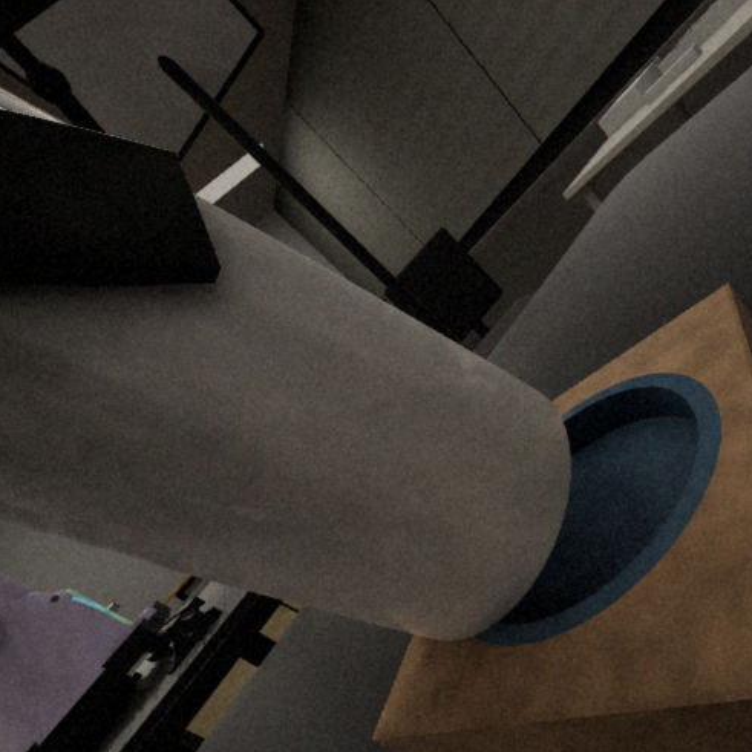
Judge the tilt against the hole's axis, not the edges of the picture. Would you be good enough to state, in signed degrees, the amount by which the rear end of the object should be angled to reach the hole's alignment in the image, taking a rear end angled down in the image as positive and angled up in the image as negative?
-13°
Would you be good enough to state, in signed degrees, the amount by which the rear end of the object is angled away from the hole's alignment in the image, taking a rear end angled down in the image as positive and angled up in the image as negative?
+13°
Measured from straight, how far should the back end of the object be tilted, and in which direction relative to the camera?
16°, away from the camera
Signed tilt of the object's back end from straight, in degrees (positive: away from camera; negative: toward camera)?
-16°
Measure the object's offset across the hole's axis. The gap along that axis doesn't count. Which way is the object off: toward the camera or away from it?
Away from the camera, 15.9 mm.
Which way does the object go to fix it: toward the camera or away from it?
Toward the camera, 15.9 mm.
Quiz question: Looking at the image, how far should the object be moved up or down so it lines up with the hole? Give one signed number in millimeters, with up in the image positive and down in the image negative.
+22.0 mm
